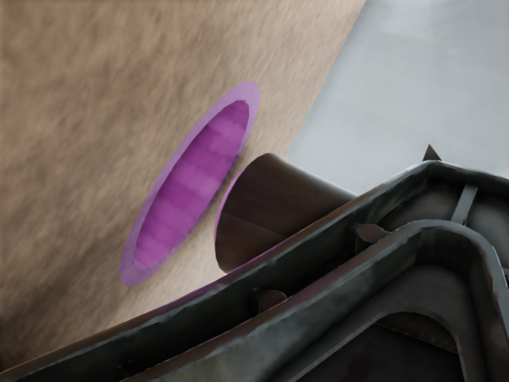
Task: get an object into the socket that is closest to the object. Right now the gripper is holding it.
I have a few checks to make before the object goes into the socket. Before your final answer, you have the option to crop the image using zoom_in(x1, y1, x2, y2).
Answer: zoom_in(100, 20, 380, 300)
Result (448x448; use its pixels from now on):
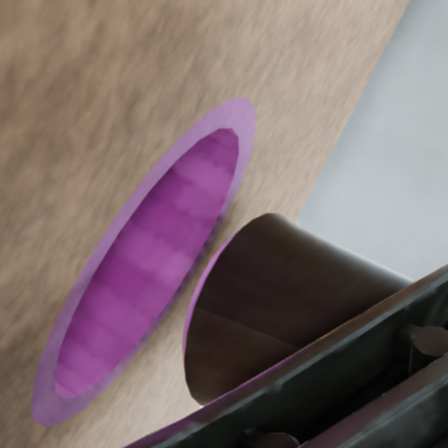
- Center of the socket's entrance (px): (152, 265)
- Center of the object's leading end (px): (226, 303)
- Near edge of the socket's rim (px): (113, 241)
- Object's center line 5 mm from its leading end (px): (272, 322)
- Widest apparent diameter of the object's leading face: 190 px
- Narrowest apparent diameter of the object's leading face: 86 px
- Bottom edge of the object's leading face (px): (186, 390)
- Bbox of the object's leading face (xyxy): [169, 213, 276, 392]
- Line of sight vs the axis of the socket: 76°
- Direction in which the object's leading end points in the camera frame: [-0.84, -0.32, 0.44]
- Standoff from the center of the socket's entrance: 3.9 mm
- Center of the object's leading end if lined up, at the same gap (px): (194, 292)
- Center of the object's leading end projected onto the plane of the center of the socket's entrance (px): (191, 281)
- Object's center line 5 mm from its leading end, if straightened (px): (272, 332)

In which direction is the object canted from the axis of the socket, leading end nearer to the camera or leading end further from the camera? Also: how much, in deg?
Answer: Further, 18°

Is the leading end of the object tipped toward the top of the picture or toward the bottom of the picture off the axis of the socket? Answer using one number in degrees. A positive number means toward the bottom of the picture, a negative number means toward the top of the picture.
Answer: 9

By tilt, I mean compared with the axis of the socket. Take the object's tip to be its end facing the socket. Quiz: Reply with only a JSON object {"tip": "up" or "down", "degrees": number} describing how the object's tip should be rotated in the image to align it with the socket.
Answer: {"tip": "up", "degrees": 9}

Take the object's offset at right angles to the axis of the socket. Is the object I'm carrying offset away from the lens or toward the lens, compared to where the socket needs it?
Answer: It's offset away from the lens.
